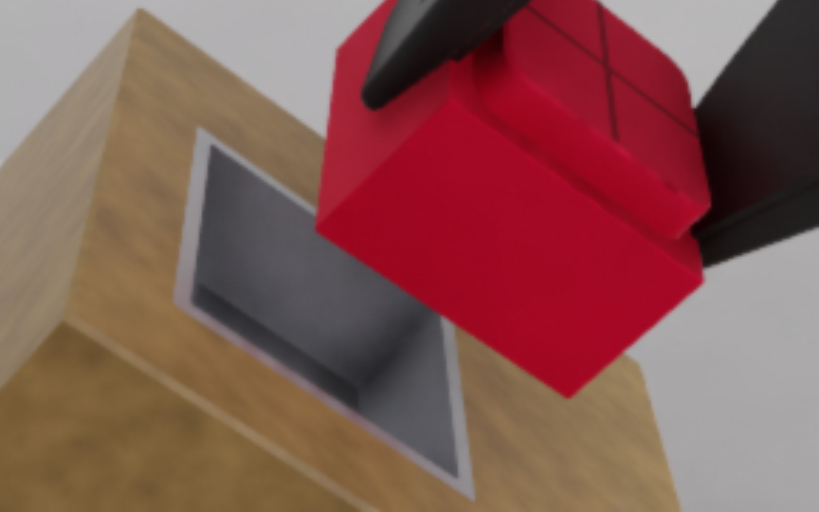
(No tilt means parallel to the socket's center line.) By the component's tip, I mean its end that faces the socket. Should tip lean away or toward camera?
toward
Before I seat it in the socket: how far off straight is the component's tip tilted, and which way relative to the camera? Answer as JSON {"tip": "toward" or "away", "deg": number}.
{"tip": "away", "deg": 8.2}
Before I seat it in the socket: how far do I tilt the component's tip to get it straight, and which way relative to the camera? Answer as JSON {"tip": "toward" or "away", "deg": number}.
{"tip": "toward", "deg": 8.2}
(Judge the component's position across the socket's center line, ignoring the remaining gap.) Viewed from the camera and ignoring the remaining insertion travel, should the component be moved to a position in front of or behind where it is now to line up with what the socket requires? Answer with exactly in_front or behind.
in_front
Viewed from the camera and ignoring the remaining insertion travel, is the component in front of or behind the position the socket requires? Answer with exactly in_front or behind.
behind
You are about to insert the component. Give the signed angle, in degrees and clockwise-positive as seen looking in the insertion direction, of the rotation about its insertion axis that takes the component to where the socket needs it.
+1.9°
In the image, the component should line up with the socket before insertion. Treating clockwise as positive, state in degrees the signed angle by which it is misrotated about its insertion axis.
-1.9°
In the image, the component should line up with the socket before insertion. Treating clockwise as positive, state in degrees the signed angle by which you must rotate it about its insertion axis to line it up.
+1.9°
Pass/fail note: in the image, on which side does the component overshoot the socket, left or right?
Right
